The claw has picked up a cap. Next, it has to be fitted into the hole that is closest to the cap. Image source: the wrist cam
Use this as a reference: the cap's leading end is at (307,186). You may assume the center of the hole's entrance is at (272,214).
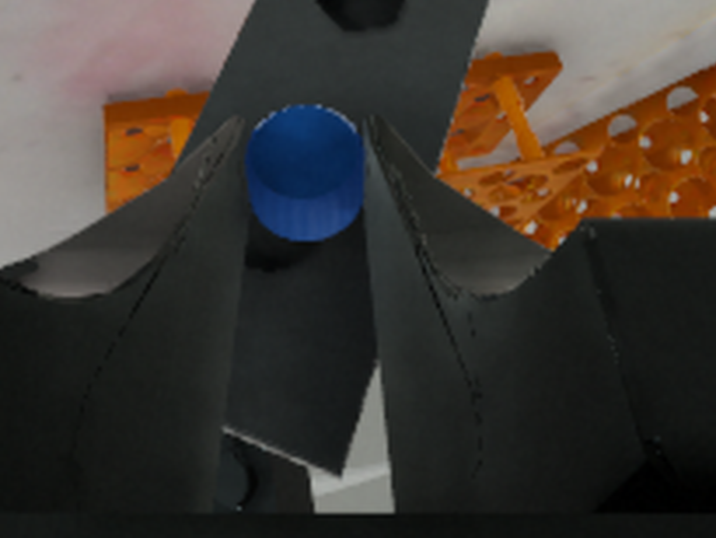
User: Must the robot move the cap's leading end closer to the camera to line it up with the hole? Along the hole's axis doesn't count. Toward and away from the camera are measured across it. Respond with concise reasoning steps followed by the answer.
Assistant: Leading end at (307,186), hole at (272,214)
Gap along the axis ≈ 24.3 mm
Pushed straight in, it lands at (311,226)
Its miss has a component of 20.3 px closer to the camera
Scale that way ≈ 4.68 px/mm
Offset = 20.3 / 4.68 = 4.3 mm
Answer: No
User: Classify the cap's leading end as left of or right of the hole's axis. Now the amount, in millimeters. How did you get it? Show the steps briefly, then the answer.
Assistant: Leading end at (307,186), hole at (272,214)
Gap along the axis ≈ 24.3 mm
Pushed straight in, it lands at (311,226)
Its miss has a component of 36.9 px right
Scale that way ≈ 4.78 px/mm
Offset = 36.9 / 4.78 = 7.7 mm
Answer: Right, 7.7 mm
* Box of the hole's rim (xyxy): [216, 160, 328, 271]
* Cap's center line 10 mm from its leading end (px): (304,157)
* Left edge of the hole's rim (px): (216,224)
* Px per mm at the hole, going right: 4.8
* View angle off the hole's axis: 19°
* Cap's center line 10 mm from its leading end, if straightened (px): (304,166)
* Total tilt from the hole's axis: 9°
